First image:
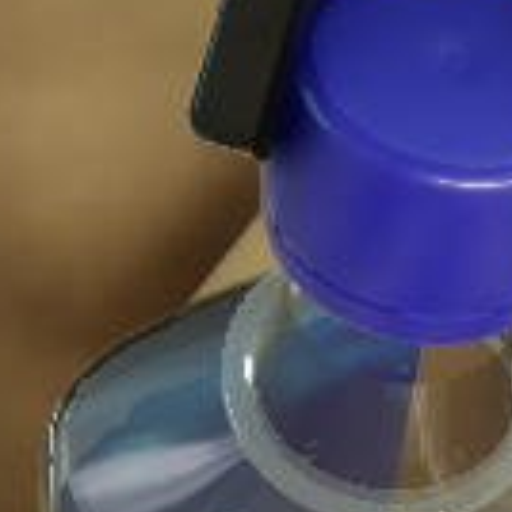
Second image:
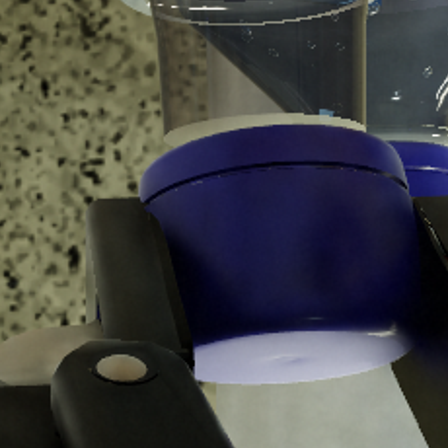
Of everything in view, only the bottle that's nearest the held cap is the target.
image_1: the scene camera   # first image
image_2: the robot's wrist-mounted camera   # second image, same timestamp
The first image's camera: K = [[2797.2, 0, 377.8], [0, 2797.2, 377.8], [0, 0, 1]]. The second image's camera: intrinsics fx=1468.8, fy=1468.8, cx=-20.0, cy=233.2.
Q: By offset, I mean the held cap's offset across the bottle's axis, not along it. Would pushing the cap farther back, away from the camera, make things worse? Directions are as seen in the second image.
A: No
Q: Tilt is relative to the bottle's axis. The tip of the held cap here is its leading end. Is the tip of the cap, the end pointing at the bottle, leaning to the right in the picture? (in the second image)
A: No
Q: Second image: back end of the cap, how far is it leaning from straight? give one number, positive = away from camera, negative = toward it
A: -9°
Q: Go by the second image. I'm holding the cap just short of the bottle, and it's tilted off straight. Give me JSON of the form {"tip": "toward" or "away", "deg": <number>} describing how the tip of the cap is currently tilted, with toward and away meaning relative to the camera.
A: {"tip": "away", "deg": 9}
